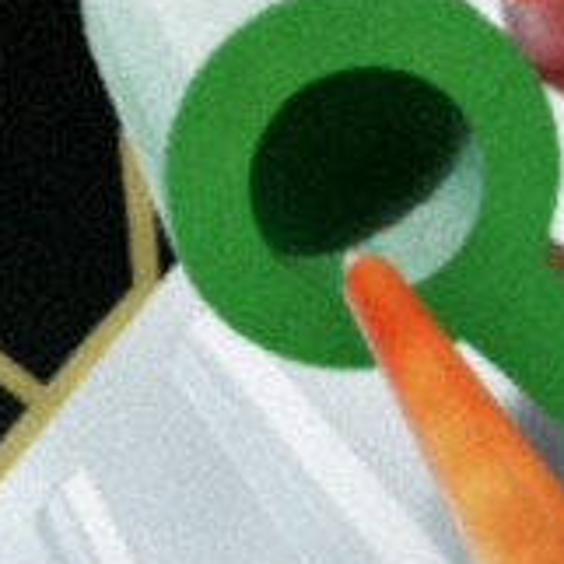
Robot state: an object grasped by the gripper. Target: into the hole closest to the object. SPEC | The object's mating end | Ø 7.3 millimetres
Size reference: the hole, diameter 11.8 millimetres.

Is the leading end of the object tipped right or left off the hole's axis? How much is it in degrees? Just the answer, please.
11° left

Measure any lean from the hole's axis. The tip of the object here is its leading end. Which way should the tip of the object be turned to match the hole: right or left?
Right
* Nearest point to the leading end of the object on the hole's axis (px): (373, 190)
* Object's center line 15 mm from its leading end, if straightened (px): (409, 342)
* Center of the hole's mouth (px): (368, 182)
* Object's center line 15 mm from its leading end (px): (468, 440)

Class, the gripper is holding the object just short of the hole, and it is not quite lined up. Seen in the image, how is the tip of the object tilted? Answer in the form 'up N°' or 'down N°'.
up 21°

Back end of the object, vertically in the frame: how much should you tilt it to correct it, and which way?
21°, up

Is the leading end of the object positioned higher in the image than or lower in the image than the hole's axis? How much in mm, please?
2.8 mm lower
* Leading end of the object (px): (347, 245)
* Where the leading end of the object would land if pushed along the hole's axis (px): (342, 238)
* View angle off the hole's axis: 19°
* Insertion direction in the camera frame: [-0.28, -0.28, 0.92]
